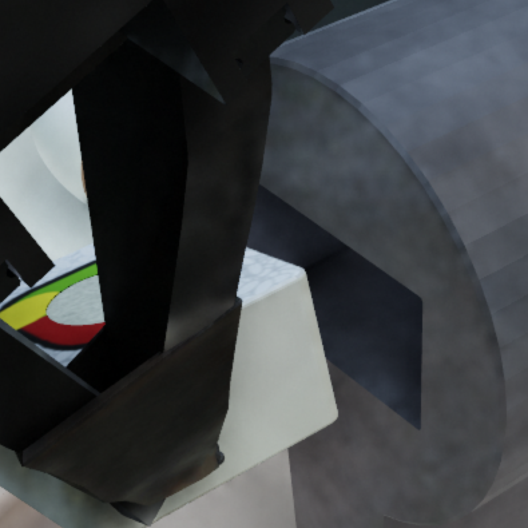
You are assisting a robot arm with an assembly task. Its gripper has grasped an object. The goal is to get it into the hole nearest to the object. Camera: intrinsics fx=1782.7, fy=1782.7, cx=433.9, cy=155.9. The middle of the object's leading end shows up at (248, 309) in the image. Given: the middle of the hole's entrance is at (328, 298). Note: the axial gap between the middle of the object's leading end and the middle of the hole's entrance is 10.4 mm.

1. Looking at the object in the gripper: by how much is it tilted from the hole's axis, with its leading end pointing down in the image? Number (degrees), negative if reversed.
0
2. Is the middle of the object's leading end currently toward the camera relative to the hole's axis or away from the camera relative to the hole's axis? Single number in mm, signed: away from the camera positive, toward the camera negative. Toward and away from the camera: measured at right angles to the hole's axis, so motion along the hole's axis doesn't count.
2.7
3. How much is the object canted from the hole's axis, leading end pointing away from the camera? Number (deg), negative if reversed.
-1
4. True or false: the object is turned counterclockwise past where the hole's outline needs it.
True
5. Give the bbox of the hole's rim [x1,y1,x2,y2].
[240, 170, 422, 431]
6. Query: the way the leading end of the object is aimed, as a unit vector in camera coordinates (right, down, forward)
[0.75, -0.36, 0.56]
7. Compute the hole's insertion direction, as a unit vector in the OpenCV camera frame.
[0.75, -0.35, 0.56]
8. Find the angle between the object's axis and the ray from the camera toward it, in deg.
64°
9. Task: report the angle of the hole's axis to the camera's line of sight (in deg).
61°
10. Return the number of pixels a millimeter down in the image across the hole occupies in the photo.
7.3
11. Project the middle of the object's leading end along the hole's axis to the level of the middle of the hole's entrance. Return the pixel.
(308, 279)
